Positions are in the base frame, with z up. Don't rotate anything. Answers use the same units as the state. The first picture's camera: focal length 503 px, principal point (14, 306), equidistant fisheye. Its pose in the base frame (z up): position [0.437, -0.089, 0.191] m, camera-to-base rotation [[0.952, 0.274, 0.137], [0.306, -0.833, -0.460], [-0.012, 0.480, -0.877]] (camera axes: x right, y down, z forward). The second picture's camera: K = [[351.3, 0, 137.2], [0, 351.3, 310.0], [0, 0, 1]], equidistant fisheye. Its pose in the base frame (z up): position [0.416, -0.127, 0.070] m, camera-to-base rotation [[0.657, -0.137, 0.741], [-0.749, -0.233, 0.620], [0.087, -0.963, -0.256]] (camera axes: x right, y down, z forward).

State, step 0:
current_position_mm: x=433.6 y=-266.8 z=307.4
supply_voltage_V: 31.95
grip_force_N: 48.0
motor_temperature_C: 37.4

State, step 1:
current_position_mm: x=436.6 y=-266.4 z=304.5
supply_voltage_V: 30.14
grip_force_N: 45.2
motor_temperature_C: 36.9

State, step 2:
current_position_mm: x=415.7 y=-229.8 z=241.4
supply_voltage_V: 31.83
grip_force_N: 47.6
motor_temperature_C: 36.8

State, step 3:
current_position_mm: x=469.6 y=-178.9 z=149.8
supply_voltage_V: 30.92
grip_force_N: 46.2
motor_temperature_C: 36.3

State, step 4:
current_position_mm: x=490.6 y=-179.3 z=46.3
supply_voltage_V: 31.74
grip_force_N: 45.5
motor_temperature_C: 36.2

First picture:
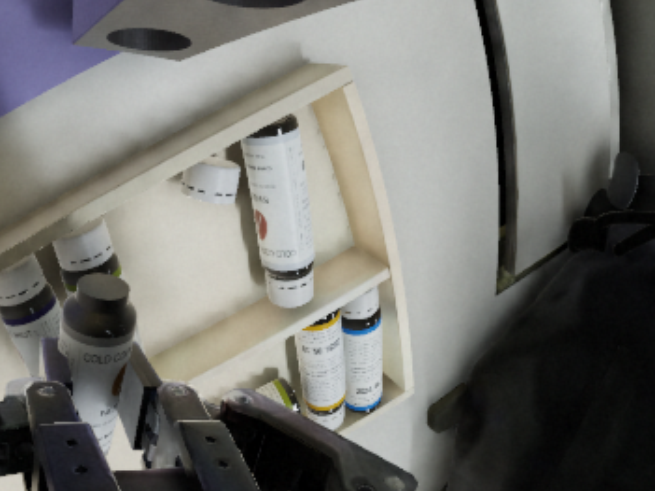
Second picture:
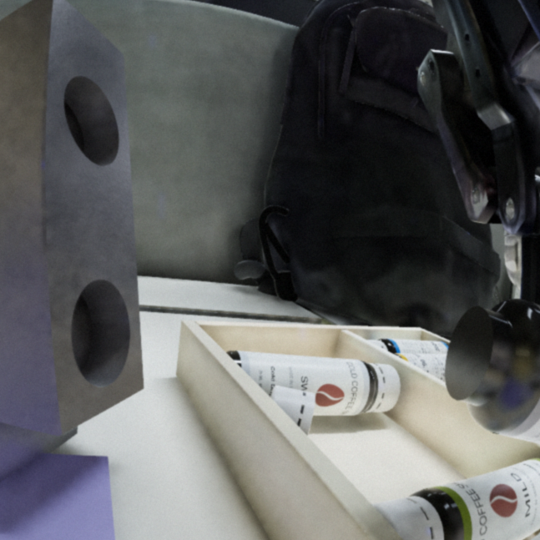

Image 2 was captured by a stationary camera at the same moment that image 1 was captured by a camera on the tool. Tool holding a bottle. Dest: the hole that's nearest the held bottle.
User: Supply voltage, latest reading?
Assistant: 31.74 V
